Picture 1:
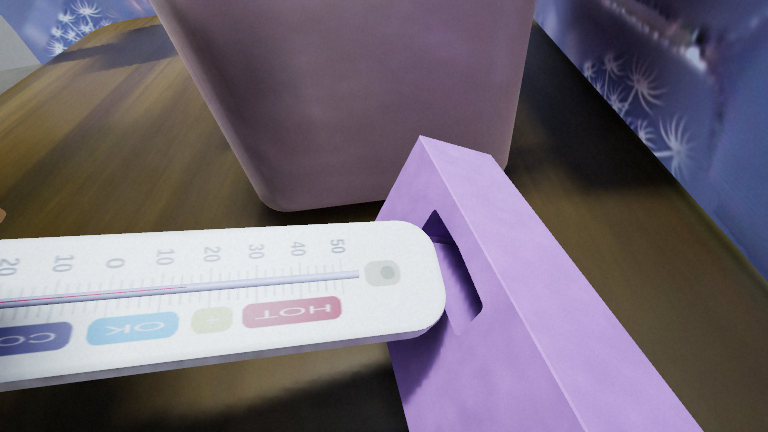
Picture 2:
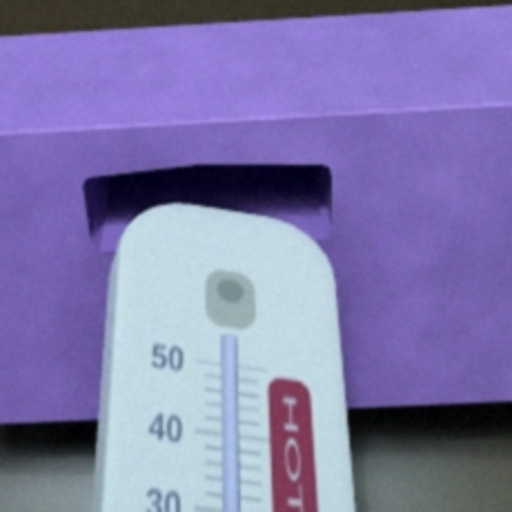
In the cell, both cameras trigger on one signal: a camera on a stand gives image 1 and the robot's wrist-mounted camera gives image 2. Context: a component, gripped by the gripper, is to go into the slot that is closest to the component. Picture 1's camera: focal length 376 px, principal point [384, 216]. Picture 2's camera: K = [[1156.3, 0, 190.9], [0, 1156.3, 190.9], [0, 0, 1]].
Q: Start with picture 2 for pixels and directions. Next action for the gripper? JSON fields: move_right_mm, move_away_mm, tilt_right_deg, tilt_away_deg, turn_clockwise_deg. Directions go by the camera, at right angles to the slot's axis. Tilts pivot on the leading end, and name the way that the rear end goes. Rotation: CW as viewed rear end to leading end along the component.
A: {"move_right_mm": -1.9, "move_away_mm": -1.6, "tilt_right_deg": 0, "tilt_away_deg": -16, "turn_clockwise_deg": -17}
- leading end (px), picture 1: [436, 274]
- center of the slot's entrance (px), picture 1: [445, 265]
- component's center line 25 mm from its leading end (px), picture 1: [345, 282]
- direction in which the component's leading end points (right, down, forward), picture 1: [0.97, -0.04, 0.25]
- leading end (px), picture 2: [221, 226]
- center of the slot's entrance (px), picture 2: [208, 205]
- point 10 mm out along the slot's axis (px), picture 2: [208, 245]
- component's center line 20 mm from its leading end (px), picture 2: [222, 341]
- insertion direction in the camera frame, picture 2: [0.01, -0.54, 0.84]
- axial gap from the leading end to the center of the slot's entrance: 2.9 mm
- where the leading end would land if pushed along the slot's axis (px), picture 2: [221, 214]
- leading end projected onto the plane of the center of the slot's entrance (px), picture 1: [445, 274]
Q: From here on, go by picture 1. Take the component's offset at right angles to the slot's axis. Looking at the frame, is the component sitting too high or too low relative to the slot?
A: Too low
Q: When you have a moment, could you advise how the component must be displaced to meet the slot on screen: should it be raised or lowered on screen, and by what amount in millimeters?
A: Raised, 2.5 mm
